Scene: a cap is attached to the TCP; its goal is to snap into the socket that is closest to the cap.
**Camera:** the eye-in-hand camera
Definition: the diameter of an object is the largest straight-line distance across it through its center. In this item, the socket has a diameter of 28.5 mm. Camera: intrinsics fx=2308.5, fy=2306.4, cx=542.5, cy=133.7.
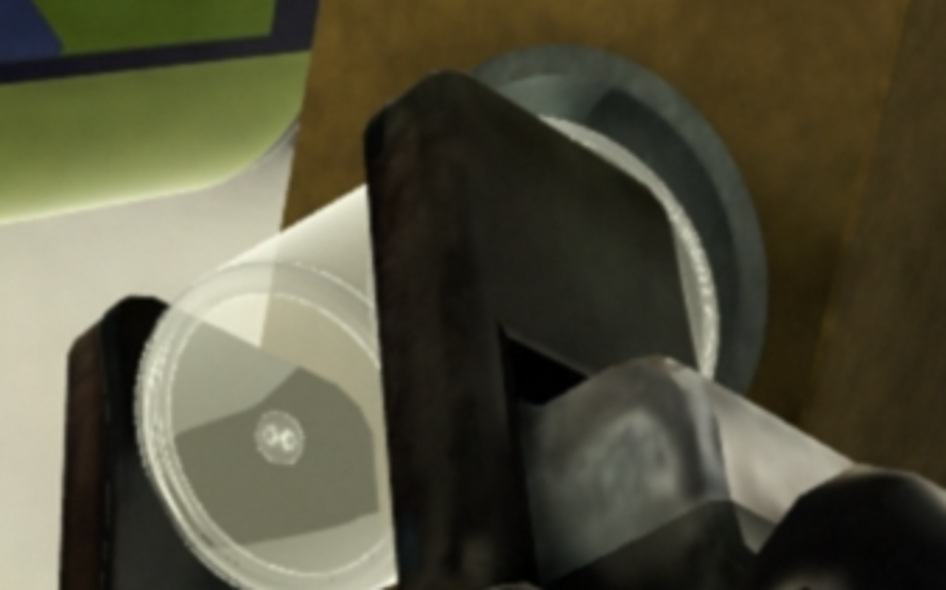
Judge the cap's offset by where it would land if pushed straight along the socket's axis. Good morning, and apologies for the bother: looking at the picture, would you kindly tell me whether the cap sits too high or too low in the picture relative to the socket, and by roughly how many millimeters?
Too low, by 1.9 mm

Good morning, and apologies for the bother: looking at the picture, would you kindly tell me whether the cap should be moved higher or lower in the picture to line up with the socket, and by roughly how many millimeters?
Higher, by 1.9 mm

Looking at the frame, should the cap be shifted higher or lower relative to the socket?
Higher

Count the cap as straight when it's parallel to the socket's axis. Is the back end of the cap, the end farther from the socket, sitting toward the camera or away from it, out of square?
Toward the camera

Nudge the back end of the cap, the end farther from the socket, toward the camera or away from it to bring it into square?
Away from it

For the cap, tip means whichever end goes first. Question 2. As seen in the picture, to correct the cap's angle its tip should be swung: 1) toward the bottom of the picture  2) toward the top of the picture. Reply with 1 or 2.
1

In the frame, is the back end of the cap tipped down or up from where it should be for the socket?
down

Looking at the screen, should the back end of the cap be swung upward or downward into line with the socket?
upward
